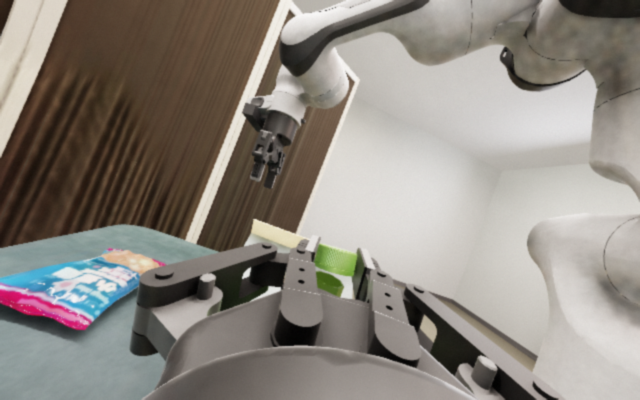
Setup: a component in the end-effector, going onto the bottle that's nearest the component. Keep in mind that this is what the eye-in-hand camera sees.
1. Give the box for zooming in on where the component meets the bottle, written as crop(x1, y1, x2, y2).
crop(280, 200, 380, 300)
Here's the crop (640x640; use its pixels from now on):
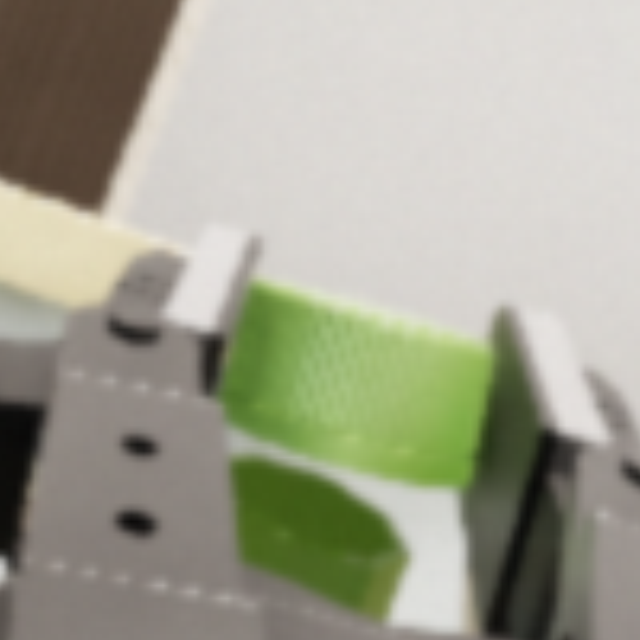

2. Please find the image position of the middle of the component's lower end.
[339, 446]

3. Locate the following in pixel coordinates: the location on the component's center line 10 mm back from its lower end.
[361, 359]

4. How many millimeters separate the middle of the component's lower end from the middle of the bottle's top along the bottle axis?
7.1 mm

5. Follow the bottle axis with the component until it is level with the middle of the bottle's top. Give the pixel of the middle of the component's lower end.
[317, 503]

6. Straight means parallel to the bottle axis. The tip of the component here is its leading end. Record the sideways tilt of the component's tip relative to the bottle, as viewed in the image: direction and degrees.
Right, 8°

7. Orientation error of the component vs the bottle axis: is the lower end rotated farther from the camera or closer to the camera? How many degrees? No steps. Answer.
8° closer

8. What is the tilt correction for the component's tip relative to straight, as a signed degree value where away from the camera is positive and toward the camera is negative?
+8°

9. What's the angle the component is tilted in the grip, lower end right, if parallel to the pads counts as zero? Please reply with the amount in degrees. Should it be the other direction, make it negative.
0
